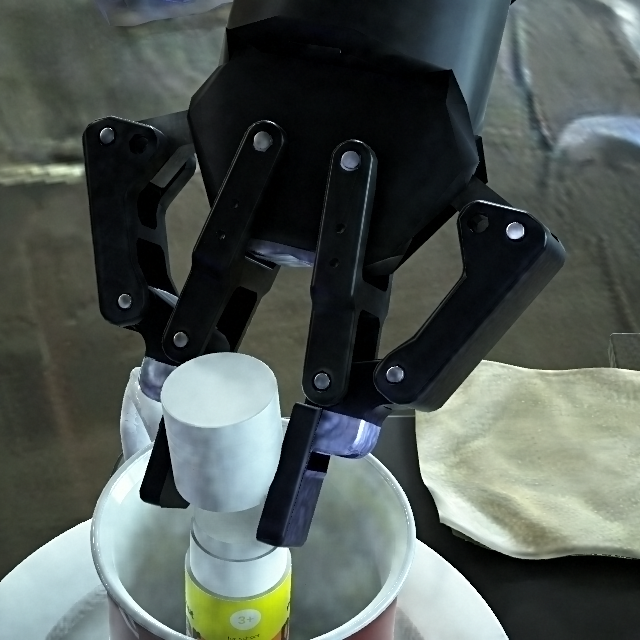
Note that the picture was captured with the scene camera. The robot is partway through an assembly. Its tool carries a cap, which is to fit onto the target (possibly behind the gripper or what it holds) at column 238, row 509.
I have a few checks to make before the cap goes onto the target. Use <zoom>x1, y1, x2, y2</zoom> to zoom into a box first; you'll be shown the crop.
<zoom>110, 310, 380, 580</zoom>
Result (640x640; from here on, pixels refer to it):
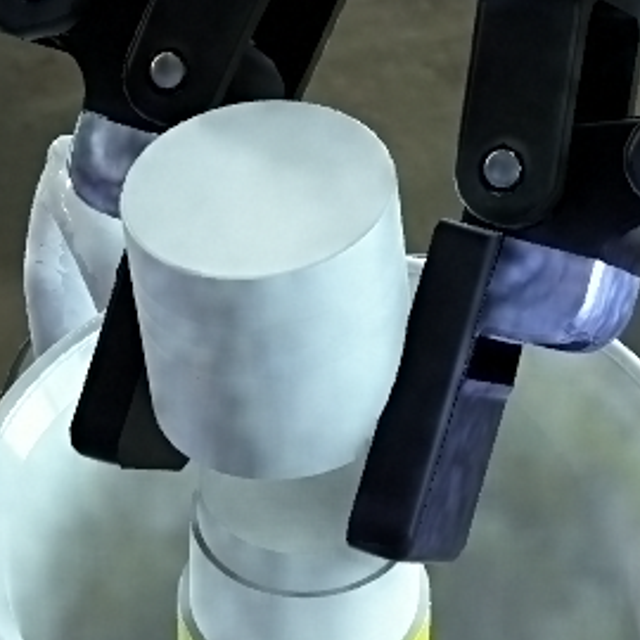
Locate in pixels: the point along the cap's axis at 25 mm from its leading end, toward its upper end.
(262, 219)
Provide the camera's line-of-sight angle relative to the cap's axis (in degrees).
47°
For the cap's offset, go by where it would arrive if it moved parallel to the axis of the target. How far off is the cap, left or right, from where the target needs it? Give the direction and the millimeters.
2.3 mm left
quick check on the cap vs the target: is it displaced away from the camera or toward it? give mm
away from the camera, 2.0 mm
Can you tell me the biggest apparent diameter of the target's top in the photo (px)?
214 px
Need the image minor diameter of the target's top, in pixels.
154 px
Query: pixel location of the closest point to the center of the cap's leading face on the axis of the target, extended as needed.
(306, 398)
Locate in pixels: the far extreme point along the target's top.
(305, 396)
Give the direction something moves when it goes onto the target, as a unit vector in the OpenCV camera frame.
[-0.04, 0.78, 0.63]
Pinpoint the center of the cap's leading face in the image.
(286, 385)
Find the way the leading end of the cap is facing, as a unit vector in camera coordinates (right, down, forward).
[0.07, 0.79, 0.61]
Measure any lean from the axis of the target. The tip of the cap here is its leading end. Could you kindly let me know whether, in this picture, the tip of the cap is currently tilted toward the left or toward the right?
The tip is tilted toward the right.
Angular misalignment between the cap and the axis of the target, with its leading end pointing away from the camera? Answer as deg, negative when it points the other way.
-1
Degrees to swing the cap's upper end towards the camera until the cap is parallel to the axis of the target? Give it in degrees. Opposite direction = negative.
1
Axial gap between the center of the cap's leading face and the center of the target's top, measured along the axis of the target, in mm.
12.0 mm
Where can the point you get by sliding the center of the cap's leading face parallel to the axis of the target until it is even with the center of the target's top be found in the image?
(285, 459)
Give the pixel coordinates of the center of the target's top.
(305, 472)
